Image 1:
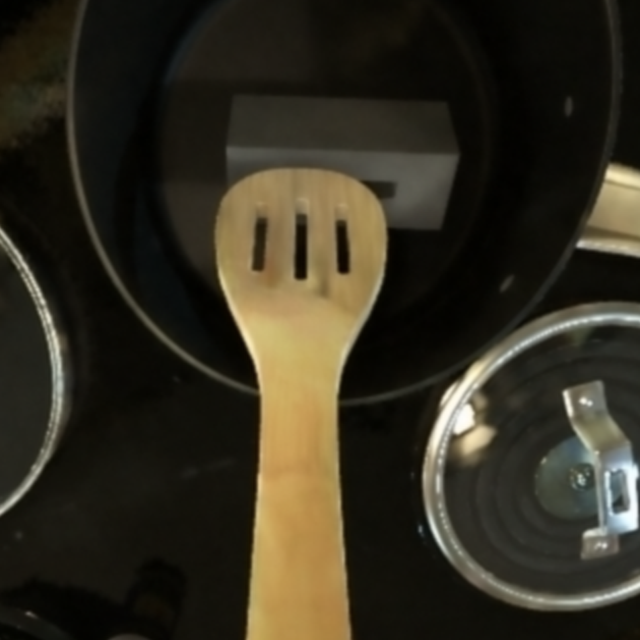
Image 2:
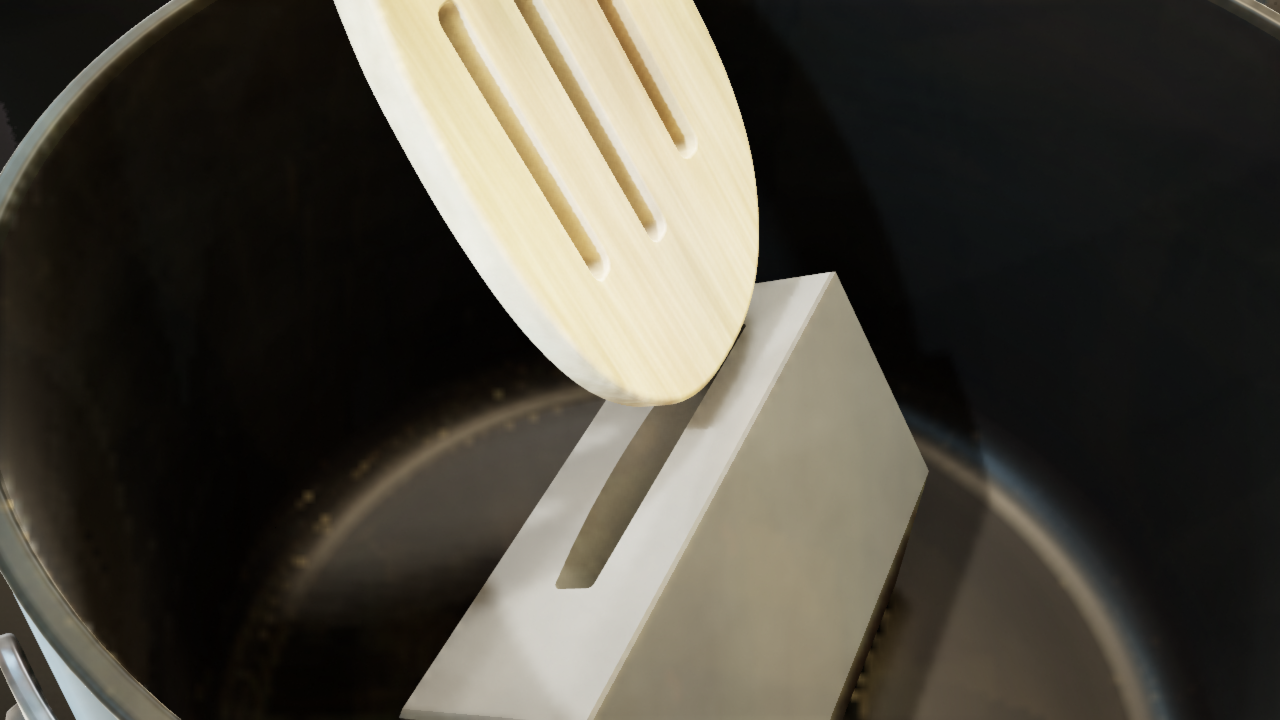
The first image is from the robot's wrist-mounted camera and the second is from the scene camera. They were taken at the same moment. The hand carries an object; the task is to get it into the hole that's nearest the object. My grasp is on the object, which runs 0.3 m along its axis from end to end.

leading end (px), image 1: [302, 174]
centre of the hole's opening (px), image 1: [326, 190]
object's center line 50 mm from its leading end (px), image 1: [301, 251]
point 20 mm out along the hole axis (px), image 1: [327, 219]
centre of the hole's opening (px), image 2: [651, 445]
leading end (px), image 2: [714, 358]
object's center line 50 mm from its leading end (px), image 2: [548, 45]
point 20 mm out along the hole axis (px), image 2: [586, 336]
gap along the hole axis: 7 mm
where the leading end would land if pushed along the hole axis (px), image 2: [733, 393]
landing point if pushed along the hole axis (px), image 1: [302, 165]
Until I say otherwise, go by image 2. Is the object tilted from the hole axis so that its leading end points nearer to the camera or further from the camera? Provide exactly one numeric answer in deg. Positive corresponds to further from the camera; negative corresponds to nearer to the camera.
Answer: 0
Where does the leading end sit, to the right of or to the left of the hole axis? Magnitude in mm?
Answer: right, 14 mm
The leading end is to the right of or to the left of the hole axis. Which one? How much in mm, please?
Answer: right, 14 mm
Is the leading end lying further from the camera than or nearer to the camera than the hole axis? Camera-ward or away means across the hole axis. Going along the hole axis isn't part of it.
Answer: further
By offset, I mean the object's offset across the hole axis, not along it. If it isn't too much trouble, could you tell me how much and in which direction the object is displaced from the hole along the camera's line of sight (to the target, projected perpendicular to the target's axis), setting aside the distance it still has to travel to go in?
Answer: 1 mm away from the camera
